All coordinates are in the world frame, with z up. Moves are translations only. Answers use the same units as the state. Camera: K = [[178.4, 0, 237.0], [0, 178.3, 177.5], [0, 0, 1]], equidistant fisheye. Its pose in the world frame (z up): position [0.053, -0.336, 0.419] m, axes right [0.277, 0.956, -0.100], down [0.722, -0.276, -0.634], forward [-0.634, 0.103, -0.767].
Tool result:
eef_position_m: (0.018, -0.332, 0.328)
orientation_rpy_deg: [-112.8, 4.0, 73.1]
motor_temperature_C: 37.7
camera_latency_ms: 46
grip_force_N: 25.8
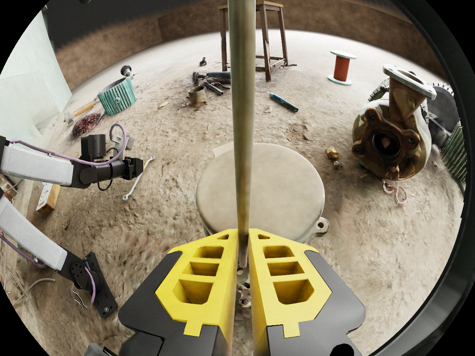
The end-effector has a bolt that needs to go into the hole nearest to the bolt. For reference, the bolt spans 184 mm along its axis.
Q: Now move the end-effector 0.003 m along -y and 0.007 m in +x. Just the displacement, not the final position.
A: (0.007, -0.003, 0.000)

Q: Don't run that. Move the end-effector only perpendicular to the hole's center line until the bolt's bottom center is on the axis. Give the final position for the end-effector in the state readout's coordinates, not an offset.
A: (0.019, -0.336, 0.328)
